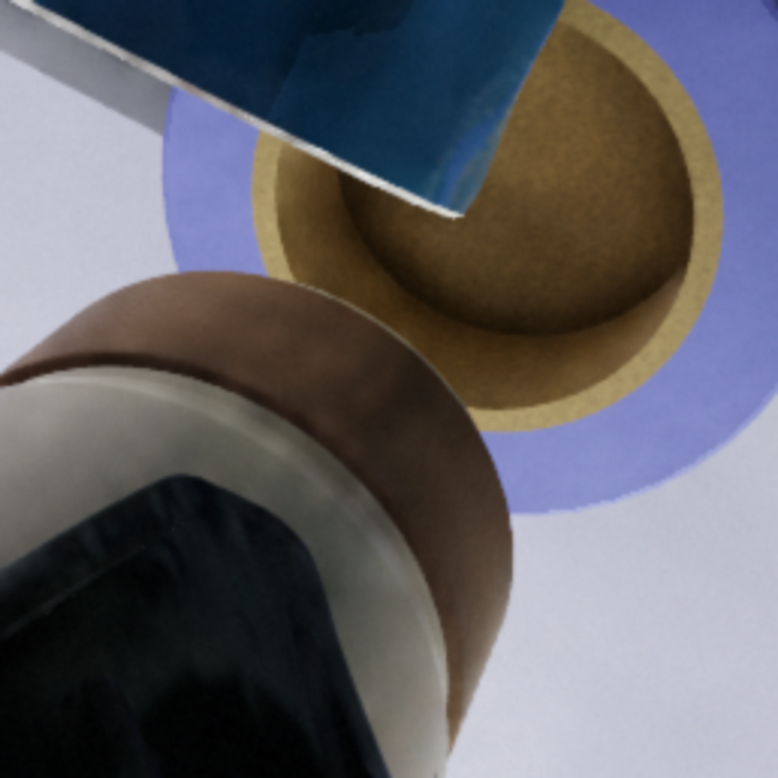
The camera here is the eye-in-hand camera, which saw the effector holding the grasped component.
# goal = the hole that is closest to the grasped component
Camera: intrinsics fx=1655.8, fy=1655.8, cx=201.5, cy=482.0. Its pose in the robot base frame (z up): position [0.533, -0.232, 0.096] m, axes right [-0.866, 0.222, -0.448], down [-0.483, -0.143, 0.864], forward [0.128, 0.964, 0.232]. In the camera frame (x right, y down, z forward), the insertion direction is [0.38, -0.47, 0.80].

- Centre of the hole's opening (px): x=474, y=218
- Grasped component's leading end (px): x=262, y=504
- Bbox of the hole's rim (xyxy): [276, 3, 693, 409]
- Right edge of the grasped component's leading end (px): x=507, y=555
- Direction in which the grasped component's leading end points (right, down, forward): [0.38, -0.44, 0.81]
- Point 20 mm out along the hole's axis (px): x=443, y=261
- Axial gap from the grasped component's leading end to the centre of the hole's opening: 86 mm
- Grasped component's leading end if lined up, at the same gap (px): x=304, y=452
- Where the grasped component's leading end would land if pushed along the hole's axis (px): x=439, y=263

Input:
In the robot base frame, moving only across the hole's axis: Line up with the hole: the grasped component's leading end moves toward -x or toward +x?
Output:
-x

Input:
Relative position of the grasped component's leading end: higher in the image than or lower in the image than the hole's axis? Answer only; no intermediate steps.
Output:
Lower

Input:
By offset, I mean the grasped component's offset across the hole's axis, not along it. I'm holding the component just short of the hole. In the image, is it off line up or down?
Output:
down

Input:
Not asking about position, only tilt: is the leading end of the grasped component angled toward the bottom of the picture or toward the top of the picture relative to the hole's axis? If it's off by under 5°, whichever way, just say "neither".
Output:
neither

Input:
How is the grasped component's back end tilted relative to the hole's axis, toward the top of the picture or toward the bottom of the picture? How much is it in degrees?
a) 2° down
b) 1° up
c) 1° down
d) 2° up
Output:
d

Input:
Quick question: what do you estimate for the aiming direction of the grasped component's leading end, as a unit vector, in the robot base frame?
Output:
[-0.01, 0.93, -0.36]

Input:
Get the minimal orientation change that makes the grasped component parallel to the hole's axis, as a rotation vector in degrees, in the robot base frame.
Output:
[-2, 0, 0]

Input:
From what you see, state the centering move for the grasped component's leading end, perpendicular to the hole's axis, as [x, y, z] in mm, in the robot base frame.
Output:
[-1.9, -4.0, -9.4]

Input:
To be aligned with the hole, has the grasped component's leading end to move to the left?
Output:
No
